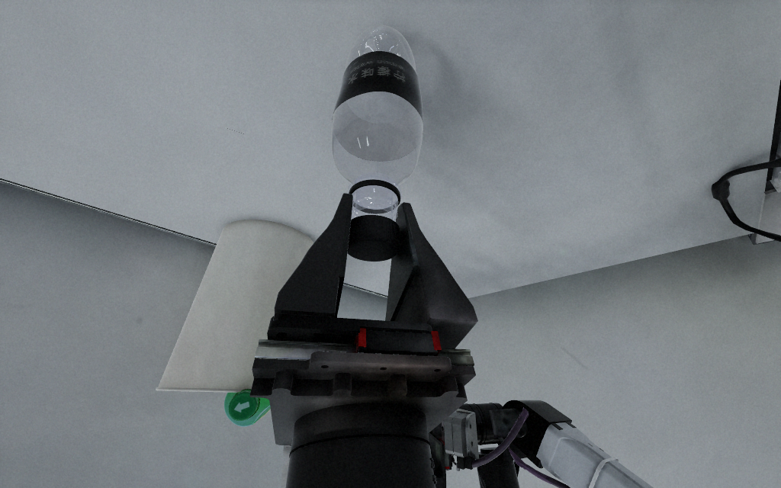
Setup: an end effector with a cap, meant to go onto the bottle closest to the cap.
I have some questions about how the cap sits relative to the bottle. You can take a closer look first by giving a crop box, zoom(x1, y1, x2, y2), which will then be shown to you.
zoom(320, 180, 420, 280)
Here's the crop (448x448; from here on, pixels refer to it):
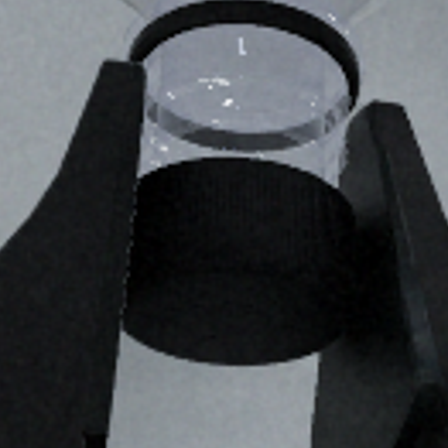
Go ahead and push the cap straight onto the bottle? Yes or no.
No. Shift the cap 1.9 mm toward the camera. Then slide it straight on.
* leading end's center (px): (236, 220)
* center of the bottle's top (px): (238, 175)
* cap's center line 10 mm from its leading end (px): (232, 291)
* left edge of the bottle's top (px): (139, 169)
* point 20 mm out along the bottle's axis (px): (231, 318)
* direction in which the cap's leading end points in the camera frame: [0.02, -0.89, 0.46]
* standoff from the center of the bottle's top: 5.4 mm
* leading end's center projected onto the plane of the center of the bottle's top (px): (238, 183)
